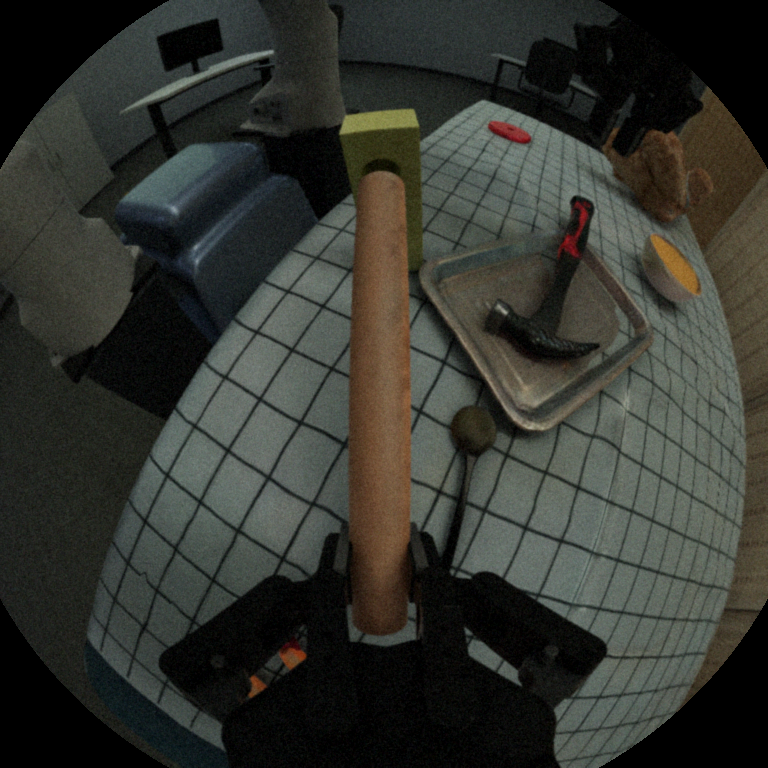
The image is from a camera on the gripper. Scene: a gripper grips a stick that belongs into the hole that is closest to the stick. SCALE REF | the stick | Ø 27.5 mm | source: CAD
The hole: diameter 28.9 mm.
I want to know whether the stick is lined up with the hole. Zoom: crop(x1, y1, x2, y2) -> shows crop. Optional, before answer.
crop(260, 100, 560, 400)
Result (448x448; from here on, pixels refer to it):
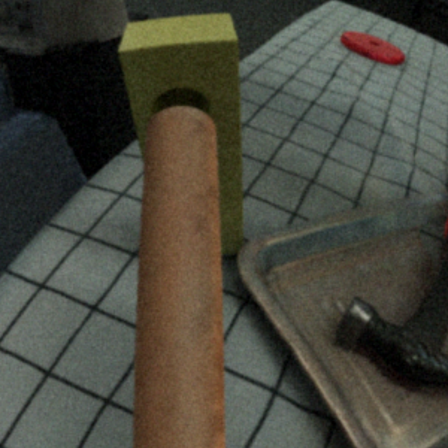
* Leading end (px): [181, 128]
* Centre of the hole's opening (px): [181, 114]
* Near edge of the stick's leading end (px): [181, 104]
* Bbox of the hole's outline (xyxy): [149, 87, 213, 138]
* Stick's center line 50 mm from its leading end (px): [180, 226]
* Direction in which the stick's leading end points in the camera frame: [0.00, -0.99, 0.15]
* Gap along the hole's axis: 28.9 mm
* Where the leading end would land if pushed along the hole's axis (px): [181, 97]
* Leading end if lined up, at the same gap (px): [181, 146]

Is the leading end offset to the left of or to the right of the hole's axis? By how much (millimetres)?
0.0 mm

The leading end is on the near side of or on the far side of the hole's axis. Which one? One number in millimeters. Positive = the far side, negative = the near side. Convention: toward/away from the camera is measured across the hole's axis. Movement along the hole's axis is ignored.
-9.0

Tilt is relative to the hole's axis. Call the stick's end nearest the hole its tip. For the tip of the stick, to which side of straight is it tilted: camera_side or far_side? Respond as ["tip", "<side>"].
["tip", "camera_side"]

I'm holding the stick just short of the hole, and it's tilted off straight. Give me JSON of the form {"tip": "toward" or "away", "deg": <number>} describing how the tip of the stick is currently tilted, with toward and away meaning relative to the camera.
{"tip": "toward", "deg": 12.8}

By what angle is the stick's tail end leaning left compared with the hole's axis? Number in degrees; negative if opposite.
0.2
